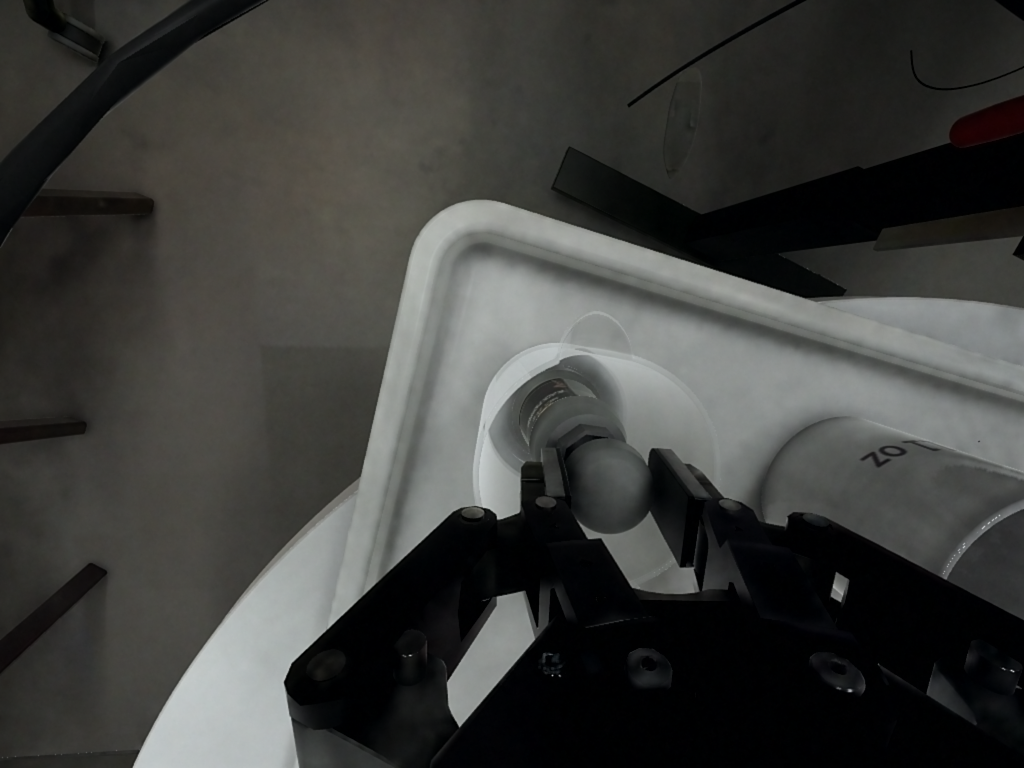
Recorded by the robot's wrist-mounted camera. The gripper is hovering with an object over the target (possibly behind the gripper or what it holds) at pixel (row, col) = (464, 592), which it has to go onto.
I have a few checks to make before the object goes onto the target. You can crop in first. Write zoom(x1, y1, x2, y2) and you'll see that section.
zoom(520, 390, 700, 570)
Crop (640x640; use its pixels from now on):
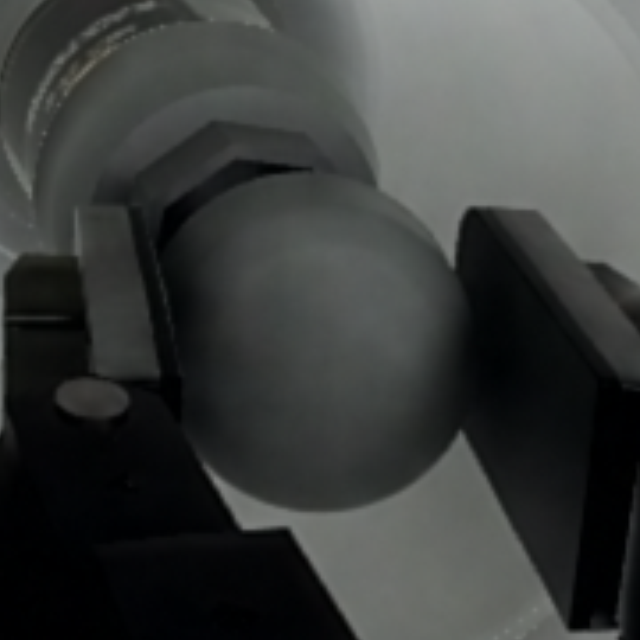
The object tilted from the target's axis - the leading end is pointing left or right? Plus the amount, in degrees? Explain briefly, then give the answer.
Leading end at (302, 332)
10 mm back along its center line: (323, 363)
If it were straight, that would be at (332, 376)
The difference has a component of 9.8 px left
At about 10.83 px/mm, that's 9.8 / 10.83 = 0.9 mm
Its rear end leans asin(0.9 / 10) = 5° that way, so its leading end points right
Answer: Right, 5°
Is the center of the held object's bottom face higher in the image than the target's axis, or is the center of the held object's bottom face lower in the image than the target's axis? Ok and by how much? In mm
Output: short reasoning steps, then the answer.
Leading end at (302, 332), target at (256, 263)
Gap along the axis ≈ 5.1 mm
Pushed straight on, it lands at (287, 311)
Its miss has a component of 49.2 px down in the image
Scale that way ≈ 9.59 px/mm
Offset = 49.2 / 9.59 = 5.1 mm
Answer: Lower, 5.1 mm
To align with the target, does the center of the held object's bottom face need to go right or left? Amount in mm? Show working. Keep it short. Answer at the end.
Leading end at (302, 332), target at (256, 263)
Gap along the axis ≈ 5.1 mm
Pushed straight on, it lands at (287, 311)
Its miss has a component of 33.0 px right
Scale that way ≈ 9.95 px/mm
Offset = 33.0 / 9.95 = 3.3 mm
Answer: Left, 3.3 mm
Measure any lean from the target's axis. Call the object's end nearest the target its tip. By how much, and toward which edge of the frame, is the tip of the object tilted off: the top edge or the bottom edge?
7° toward the bottom edge
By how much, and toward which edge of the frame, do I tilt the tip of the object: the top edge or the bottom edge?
7° toward the top edge
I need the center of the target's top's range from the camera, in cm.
17.3 cm
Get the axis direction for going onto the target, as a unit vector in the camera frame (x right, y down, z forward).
[-0.09, -0.20, 0.98]
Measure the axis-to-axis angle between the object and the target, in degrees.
9°
